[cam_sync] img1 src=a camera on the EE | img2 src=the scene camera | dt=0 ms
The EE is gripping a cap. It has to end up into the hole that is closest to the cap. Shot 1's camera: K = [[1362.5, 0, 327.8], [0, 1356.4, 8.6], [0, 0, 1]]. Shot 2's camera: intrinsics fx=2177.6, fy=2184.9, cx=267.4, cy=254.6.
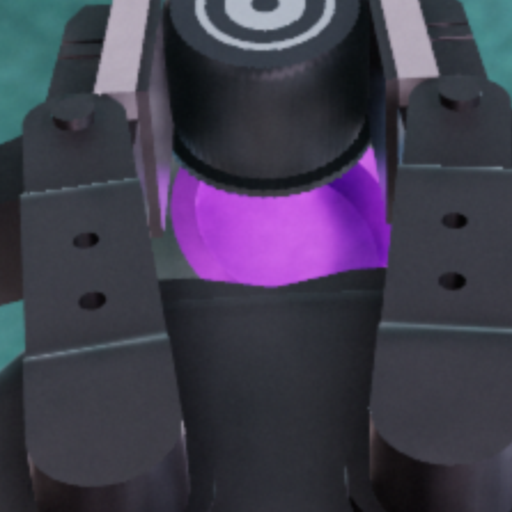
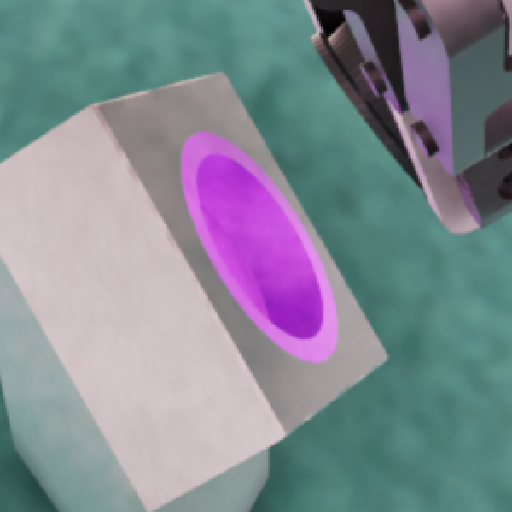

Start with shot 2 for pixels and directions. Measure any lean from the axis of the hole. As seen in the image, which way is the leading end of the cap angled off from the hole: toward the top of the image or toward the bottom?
bottom
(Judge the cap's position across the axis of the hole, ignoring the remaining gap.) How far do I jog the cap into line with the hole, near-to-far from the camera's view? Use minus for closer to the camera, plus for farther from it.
-5.2 mm
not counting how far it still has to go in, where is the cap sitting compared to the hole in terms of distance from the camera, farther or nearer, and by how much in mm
farther, 5.2 mm
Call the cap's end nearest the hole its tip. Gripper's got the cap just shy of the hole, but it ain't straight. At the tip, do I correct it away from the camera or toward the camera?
Away
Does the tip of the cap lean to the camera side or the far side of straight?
It leans to the camera side, by 13°.
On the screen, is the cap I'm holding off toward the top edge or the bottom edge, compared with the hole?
top
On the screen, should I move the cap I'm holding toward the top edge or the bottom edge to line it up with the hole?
bottom
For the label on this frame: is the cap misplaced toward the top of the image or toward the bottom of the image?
Top
